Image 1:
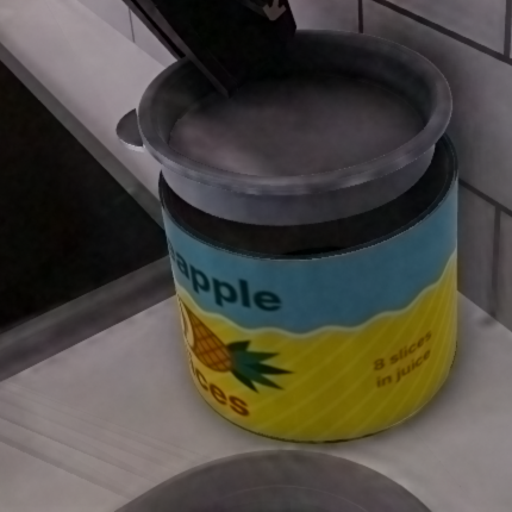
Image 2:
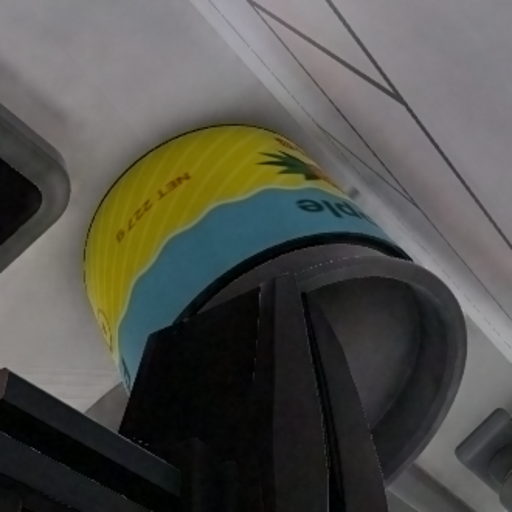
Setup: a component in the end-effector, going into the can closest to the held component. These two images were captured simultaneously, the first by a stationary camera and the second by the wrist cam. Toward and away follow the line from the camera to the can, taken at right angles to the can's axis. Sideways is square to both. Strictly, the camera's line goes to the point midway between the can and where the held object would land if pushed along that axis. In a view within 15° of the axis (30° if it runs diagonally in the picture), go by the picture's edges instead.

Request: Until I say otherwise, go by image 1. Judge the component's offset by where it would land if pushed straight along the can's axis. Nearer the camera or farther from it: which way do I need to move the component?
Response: Nearer the camera.
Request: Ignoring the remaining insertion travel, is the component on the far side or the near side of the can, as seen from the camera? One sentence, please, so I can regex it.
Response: It is on the far side.
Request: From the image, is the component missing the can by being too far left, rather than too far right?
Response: Yes
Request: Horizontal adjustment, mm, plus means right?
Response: 1.8 mm
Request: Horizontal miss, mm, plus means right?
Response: -1.8 mm
